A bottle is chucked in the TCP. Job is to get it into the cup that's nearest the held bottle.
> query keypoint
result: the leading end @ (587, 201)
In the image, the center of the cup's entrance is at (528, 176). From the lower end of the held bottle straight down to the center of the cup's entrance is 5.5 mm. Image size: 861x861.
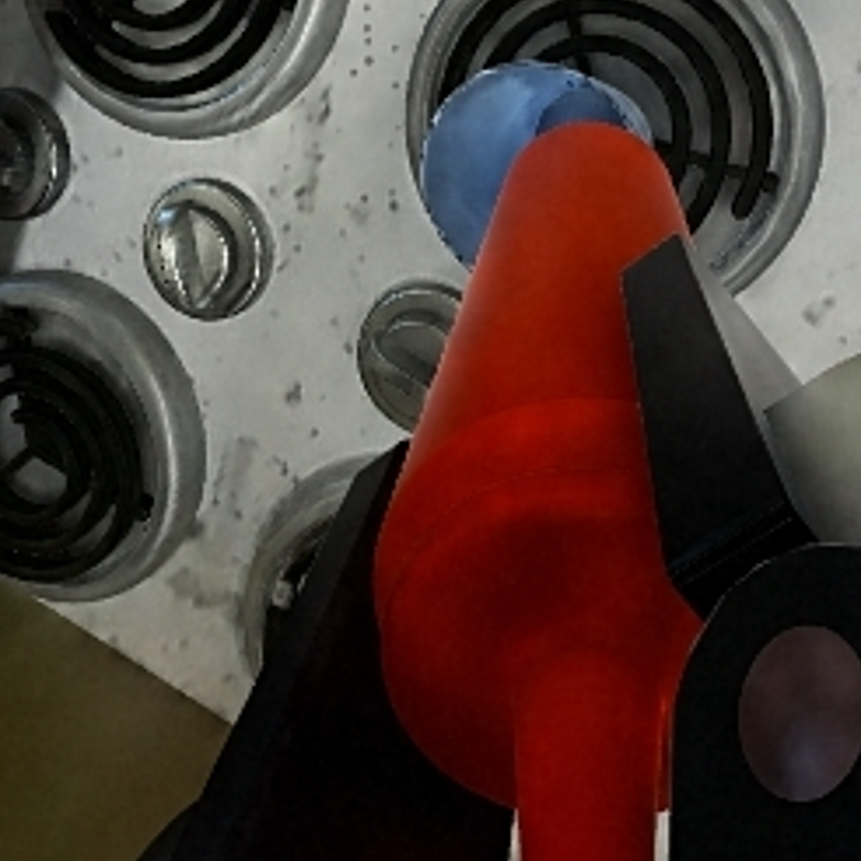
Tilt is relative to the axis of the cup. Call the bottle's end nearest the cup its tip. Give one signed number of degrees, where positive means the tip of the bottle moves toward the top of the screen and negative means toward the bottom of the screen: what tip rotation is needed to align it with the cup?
-10
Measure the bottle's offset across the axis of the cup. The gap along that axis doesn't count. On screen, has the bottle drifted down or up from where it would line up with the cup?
Down
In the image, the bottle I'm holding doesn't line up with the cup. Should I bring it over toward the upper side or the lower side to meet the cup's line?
upper
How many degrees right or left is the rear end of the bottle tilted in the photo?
11° right.
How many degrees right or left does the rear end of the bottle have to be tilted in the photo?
11° left.
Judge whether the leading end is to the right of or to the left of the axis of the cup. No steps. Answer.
right
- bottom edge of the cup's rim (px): (529, 286)
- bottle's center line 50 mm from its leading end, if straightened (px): (508, 285)
